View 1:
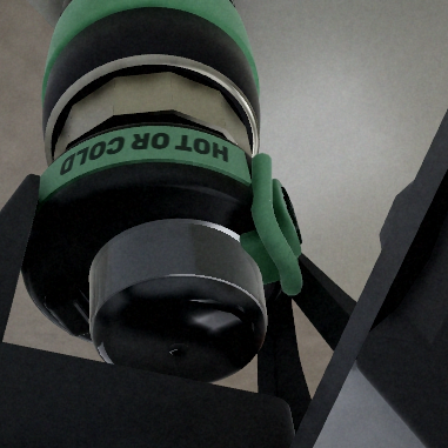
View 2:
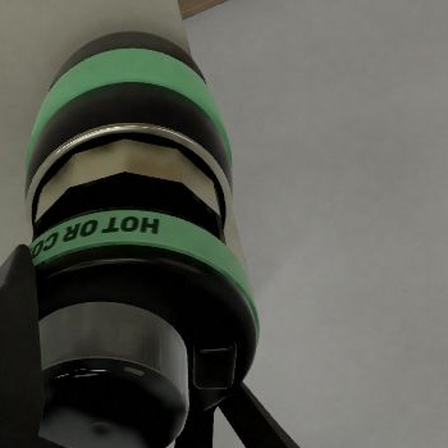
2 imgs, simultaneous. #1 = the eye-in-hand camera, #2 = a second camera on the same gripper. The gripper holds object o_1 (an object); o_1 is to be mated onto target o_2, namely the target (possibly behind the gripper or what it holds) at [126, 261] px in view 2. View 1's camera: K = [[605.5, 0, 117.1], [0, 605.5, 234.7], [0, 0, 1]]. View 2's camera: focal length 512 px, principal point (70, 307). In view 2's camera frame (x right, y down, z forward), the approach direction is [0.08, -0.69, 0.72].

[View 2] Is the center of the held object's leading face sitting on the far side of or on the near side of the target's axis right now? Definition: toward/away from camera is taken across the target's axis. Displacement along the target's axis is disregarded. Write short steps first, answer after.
View 2: leading end at (124, 302), target at (126, 261)
View 1: leading end at (151, 221), target at (152, 196)
Let g be the gap along the axis, d the offset away from view 2's camera, and s the offset to the right in view 2
s ≈ -0.7 mm
In view 2 it looks 12.9 mm out along the axis: 0.63 g + 0.78 d = 12.9
In view 1 it looks 7.7 mm out along the axis: 0.66 g - 0.71 d + 0.22 s = 7.7
Solving: g = 15.9 mm, d = 3.7 mm
Answer: Far side
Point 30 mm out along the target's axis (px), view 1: (154, 265)
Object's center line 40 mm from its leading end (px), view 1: (155, 330)
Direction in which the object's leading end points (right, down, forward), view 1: [0.02, -0.70, 0.71]
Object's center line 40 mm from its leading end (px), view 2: (123, 408)
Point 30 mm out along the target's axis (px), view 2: (126, 326)
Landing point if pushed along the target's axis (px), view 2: (124, 270)
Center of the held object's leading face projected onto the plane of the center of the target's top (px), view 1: (150, 187)
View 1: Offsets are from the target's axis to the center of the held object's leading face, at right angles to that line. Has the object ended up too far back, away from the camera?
No
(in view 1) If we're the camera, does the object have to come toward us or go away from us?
away from us
